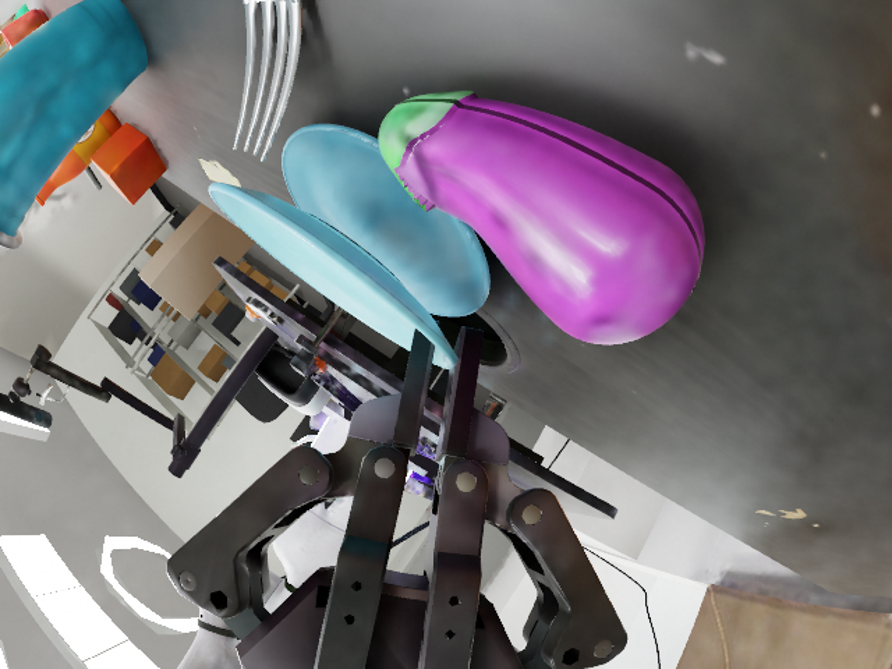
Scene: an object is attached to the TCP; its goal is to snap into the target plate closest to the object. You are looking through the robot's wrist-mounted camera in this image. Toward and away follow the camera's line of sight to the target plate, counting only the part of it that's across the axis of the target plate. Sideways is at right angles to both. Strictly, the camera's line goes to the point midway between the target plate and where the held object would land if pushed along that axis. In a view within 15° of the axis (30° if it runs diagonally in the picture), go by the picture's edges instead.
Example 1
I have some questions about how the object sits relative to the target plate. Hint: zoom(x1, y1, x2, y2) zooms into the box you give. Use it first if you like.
zoom(200, 20, 660, 480)
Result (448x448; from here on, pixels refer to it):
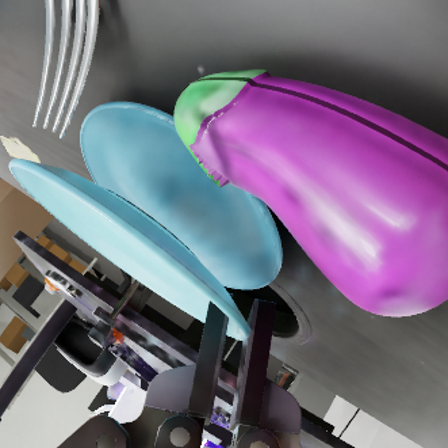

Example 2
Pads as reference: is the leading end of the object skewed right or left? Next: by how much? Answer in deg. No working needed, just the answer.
Right, 23°

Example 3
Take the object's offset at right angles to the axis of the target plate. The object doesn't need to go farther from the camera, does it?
Yes, it does.

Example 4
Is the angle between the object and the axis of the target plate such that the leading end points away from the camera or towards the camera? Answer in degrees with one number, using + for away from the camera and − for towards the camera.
-9

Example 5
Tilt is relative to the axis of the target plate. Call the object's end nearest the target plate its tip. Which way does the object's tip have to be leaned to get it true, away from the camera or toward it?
Away

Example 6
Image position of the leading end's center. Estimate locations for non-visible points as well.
(143, 231)

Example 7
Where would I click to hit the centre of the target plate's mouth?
(169, 207)

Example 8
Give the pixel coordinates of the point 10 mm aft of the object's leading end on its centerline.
(126, 255)

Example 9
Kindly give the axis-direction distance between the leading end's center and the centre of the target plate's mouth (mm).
20 mm

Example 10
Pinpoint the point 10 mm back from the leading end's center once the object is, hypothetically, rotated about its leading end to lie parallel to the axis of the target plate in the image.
(125, 253)

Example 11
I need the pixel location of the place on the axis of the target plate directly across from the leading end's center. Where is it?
(137, 244)

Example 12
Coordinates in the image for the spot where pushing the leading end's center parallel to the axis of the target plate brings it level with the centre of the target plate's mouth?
(178, 191)
